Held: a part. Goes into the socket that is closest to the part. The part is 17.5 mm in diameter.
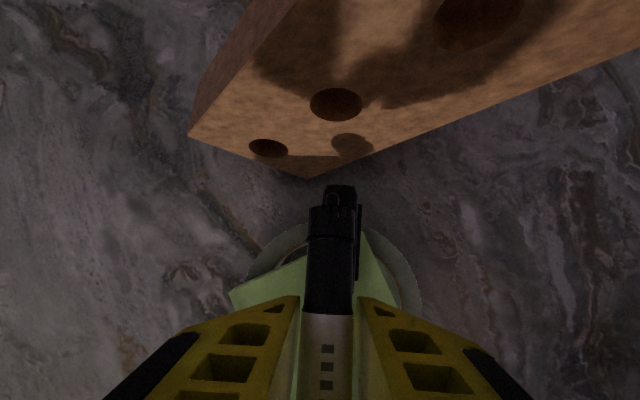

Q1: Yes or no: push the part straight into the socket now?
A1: No. Move the part 1.9 mm closer to the camera. Then guide it straight in.
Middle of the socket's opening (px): (336, 106)
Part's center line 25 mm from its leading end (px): (329, 262)
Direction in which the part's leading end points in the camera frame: [0.05, -0.95, 0.31]
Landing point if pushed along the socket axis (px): (336, 109)
